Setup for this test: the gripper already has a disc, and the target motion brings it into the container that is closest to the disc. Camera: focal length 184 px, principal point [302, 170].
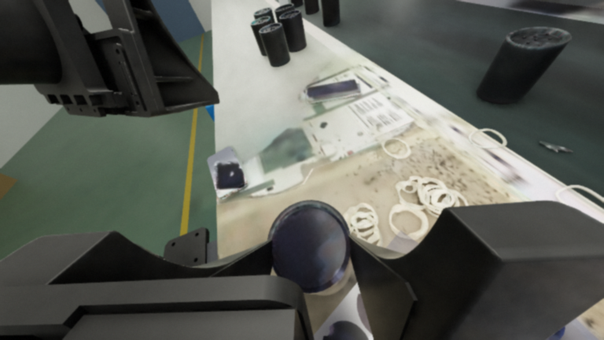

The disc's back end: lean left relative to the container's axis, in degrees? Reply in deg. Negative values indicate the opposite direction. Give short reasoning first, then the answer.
Leading end at [311, 248]
10 mm back along its center line: [308, 244]
If it were straight, that would be at [308, 244]
The difference has a component of 0.1 px left
At about 1.36 px/mm, that's 0.1 / 1.36 = 0.1 mm
Its back end leans asin(0.1 / 10) = 1° that way, so its leading end points right
Final answer: 1

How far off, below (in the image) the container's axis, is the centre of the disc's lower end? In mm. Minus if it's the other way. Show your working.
Leading end at [311, 248], container at [306, 238]
Gap along the axis ≈ 8.6 mm
Pushed straight in, it lands at [313, 250]
Its miss has a component of 13.3 px down in the image
Scale that way ≈ 1.27 px/mm
Offset = 13.3 / 1.27 = 10.5 mm
Final answer: 10.5

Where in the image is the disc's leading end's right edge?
[350, 245]

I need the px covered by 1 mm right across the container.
1.2

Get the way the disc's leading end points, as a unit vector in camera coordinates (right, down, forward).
[0.23, 0.57, 0.79]

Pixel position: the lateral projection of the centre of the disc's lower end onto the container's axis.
[304, 234]
